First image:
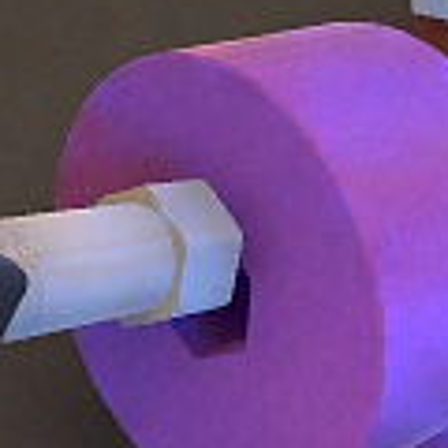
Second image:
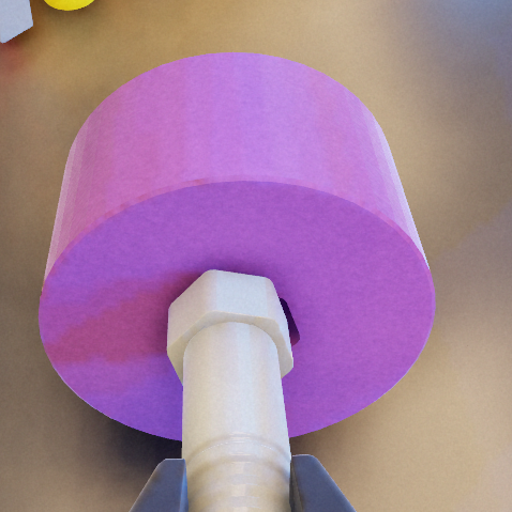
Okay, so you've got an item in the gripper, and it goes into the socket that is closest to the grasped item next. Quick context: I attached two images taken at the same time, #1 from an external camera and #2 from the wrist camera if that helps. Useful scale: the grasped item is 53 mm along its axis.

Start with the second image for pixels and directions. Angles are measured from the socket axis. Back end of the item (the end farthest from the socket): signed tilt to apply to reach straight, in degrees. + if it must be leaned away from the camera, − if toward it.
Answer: 9°
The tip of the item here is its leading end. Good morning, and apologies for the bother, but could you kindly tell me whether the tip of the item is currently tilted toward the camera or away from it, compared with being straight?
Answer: Away
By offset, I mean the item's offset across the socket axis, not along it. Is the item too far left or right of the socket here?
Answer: left
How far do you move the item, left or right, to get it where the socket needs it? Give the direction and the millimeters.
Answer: 1.6 mm right
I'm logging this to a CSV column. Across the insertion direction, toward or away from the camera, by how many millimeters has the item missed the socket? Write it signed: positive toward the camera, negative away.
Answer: 7.9
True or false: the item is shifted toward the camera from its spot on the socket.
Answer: True
